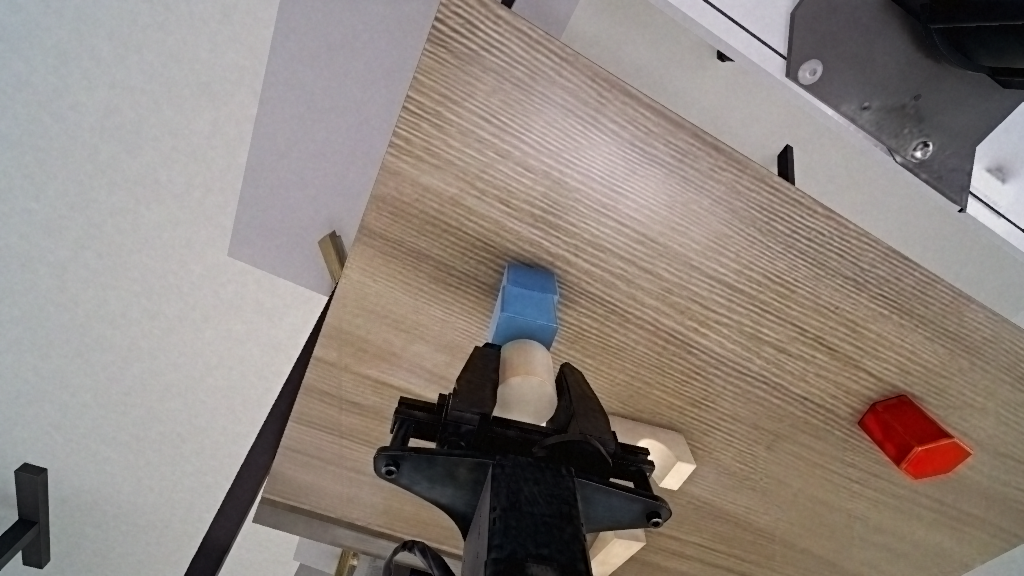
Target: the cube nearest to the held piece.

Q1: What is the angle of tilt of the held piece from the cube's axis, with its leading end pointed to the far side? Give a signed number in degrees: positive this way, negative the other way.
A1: 4
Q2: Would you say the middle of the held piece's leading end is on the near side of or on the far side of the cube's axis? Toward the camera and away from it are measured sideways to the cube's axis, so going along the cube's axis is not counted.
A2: far side
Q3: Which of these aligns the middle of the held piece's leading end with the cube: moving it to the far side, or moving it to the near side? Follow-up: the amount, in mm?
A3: near side, 10.9 mm
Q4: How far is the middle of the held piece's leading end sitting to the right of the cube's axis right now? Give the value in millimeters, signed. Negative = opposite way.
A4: 0.2
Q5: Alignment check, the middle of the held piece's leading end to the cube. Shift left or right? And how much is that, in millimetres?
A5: left, 0.2 mm
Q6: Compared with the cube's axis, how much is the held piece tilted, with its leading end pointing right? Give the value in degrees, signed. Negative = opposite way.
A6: 0
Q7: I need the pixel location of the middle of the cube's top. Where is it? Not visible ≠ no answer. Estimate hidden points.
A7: (522, 343)
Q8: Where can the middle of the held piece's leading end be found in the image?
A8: (522, 363)
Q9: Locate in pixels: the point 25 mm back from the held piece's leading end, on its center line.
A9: (524, 396)
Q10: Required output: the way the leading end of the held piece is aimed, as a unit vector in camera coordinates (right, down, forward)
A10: [0.00, -0.42, 0.91]
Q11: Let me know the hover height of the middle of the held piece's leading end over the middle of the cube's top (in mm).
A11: 1.8 mm
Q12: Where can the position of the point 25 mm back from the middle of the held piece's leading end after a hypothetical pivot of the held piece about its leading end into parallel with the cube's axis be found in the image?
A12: (523, 399)
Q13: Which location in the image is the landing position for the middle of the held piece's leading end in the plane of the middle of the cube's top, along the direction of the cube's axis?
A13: (522, 361)
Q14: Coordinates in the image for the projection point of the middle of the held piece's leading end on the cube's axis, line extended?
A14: (522, 345)
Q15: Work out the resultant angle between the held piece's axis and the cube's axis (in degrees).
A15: 4°
